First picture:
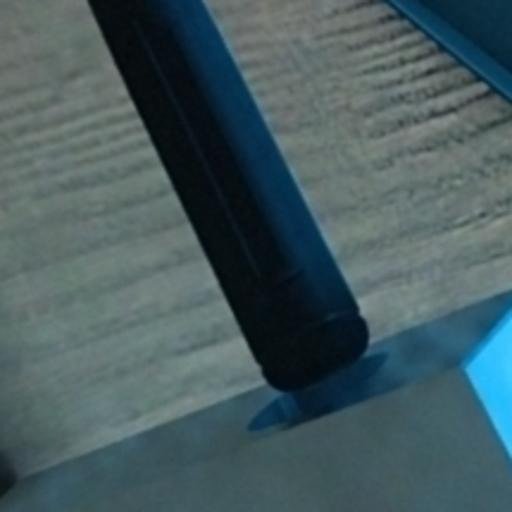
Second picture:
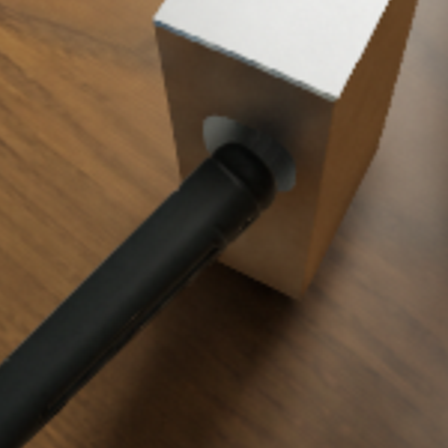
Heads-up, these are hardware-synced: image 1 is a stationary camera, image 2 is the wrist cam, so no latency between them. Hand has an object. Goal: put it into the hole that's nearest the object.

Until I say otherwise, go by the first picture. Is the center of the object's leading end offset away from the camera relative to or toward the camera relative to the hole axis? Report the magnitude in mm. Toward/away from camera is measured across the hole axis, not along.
5.6 mm toward
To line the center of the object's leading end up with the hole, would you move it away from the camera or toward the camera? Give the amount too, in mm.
5.6 mm away
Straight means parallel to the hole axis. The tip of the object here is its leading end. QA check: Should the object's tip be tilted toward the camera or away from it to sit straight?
The tip should be tilted 21° away from the camera.
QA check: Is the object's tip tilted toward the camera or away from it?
The tip is tilted 21° toward the camera.
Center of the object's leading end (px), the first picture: (328, 378)
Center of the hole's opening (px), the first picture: (317, 392)
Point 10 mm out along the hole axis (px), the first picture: (283, 330)
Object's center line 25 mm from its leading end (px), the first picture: (250, 218)
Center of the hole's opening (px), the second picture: (249, 155)
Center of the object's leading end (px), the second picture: (261, 160)
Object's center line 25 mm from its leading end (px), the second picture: (155, 265)
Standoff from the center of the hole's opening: 2.1 mm
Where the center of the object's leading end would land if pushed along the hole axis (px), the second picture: (266, 150)
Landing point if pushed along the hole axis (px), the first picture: (335, 391)
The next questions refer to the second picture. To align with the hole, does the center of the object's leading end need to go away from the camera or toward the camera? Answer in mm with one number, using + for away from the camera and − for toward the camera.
5.6
